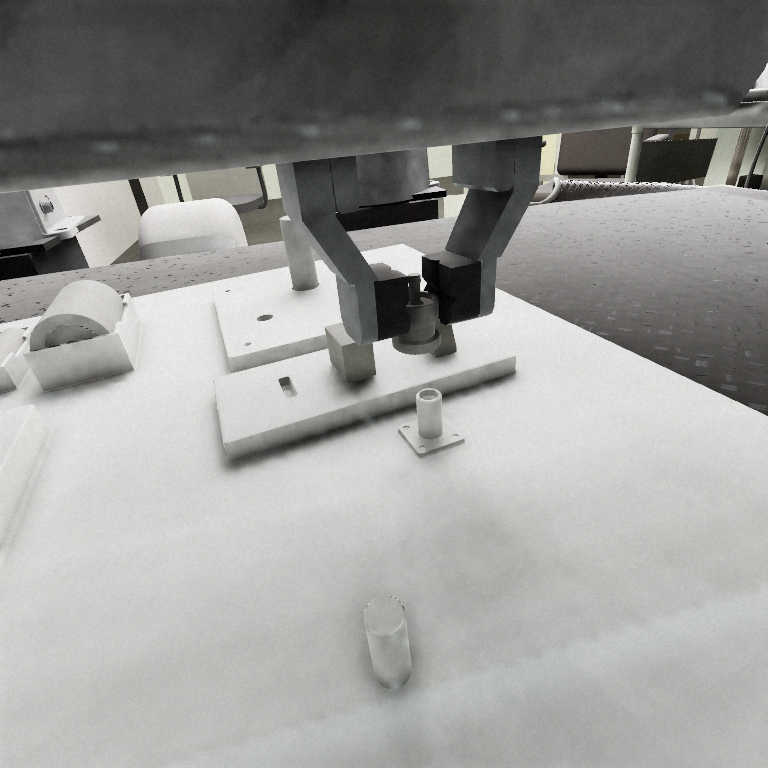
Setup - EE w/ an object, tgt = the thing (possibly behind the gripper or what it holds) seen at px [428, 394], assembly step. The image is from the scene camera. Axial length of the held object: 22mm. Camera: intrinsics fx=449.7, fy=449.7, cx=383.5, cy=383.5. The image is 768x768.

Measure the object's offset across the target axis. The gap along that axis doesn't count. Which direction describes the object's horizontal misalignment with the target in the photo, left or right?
Left
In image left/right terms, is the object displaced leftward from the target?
Yes
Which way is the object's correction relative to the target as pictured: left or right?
Right
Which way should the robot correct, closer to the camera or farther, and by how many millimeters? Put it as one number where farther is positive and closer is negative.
-1.3 mm
